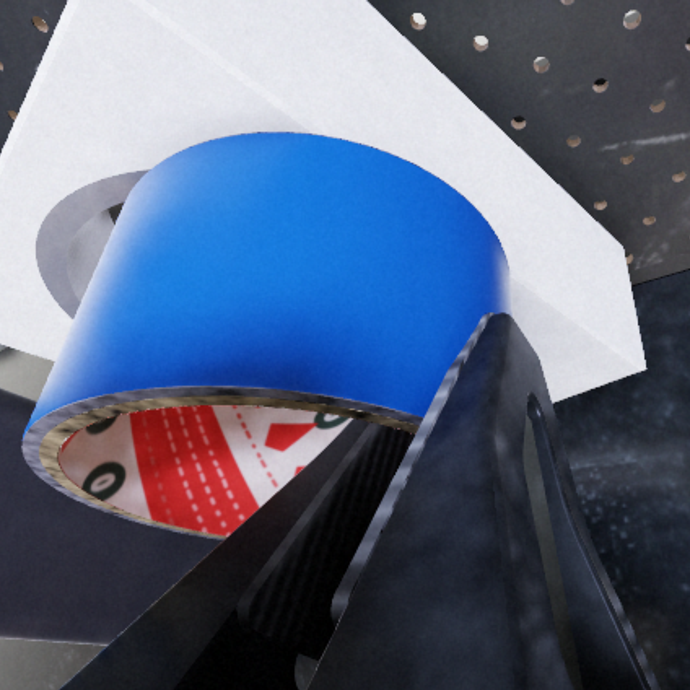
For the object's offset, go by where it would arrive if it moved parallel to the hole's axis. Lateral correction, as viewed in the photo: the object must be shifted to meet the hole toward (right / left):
Left

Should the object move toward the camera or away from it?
away

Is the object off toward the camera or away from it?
toward
